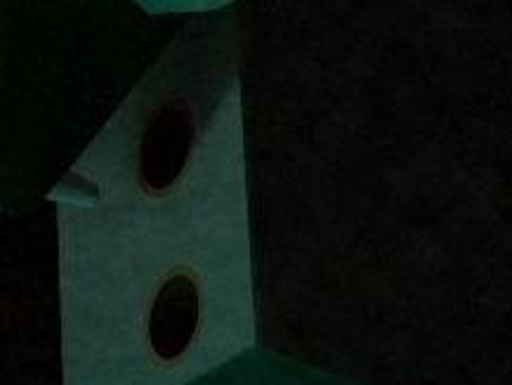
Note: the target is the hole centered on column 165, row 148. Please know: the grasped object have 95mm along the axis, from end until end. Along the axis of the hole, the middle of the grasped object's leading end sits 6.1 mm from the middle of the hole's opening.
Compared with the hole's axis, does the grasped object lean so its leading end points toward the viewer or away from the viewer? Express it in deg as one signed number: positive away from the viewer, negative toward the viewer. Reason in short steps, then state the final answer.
If it were straight, the grasped object would be seen about 55° from end-on
It's seen about 56° from end-on
Its back end leans 56 - 55 = 1° away from the viewer, so its leading end points toward the viewer
Answer: -1
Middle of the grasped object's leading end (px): (94, 194)
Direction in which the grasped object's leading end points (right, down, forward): [0.81, 0.32, 0.49]
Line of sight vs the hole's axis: 55°
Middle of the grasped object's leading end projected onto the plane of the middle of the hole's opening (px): (141, 213)
